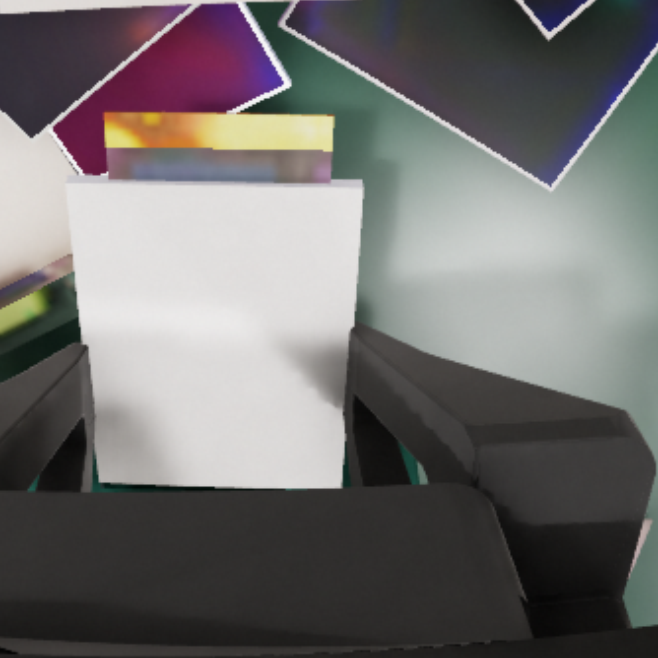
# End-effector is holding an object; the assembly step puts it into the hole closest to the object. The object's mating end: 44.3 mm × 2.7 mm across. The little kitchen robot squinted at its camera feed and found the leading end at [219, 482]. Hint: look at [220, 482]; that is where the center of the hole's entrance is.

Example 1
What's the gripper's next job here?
Tilt the object's tail end 11° towards the camera, pivoting on its leading end. Move the object 2.7 mm away from the camera. Then slide it straight in.

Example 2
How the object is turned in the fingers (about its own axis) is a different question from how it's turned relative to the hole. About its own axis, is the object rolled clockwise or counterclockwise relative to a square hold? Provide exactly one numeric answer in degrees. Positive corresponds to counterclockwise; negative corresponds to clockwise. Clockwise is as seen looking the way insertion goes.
-4

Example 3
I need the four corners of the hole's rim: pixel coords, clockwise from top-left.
[101, 473], [340, 474], [341, 489], [100, 488]

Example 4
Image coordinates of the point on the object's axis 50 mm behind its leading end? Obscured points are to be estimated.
[217, 256]

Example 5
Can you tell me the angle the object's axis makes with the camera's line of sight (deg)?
44°

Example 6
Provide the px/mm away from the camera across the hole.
4.4

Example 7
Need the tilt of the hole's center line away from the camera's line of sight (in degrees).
33°

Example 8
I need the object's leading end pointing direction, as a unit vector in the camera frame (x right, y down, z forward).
[-0.02, 0.86, 0.52]

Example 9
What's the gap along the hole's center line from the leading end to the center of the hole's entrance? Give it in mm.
4.1 mm
